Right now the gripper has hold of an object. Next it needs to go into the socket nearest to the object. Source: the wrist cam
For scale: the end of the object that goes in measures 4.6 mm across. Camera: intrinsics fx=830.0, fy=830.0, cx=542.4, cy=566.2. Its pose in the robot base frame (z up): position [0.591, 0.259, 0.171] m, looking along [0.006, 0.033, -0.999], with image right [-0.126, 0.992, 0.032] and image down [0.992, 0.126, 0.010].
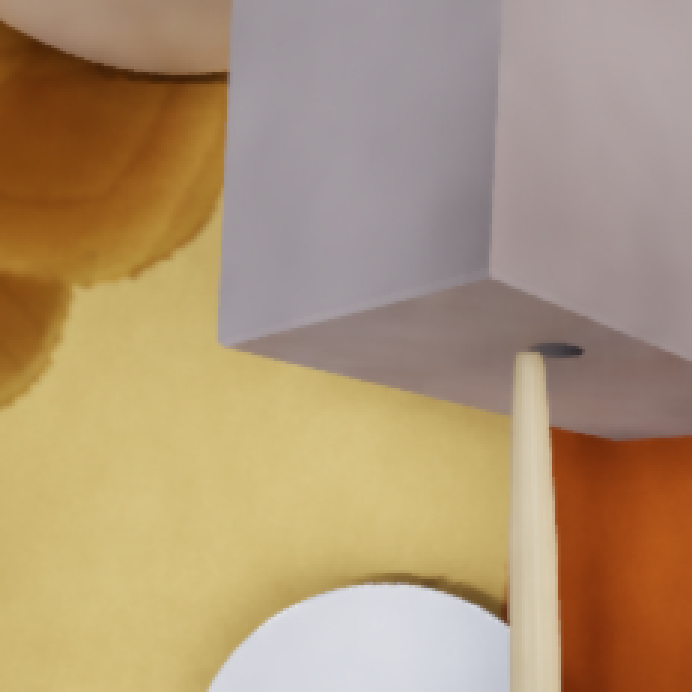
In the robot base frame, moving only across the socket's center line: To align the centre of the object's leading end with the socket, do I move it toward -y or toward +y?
+y
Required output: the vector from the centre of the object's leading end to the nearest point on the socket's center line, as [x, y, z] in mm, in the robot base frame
[-0.2, 2.6, -2.1]
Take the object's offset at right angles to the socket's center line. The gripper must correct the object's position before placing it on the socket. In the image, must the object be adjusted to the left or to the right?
To the right
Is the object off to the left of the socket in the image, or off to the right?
It's off to the left.
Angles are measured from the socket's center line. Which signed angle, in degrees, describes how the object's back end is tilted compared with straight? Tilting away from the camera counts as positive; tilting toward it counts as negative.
+15°
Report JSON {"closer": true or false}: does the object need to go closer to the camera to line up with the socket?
{"closer": false}
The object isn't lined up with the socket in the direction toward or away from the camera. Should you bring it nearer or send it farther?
Farther
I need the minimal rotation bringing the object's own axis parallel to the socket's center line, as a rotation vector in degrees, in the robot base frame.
[1, -15, -4]
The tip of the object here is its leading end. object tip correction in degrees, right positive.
4
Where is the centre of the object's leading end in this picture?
(528, 351)
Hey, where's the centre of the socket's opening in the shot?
(556, 350)
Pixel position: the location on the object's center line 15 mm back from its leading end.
(532, 512)
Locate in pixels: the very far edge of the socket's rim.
(555, 357)
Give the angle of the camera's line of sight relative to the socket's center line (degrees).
76
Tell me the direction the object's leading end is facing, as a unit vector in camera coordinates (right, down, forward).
[-0.02, -0.96, -0.27]
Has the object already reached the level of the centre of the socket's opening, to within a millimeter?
yes
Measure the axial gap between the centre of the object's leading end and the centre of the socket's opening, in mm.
0.8
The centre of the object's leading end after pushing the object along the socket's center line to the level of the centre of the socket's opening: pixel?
(528, 343)
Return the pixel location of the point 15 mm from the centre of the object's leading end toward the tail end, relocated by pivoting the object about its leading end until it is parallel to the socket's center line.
(520, 515)
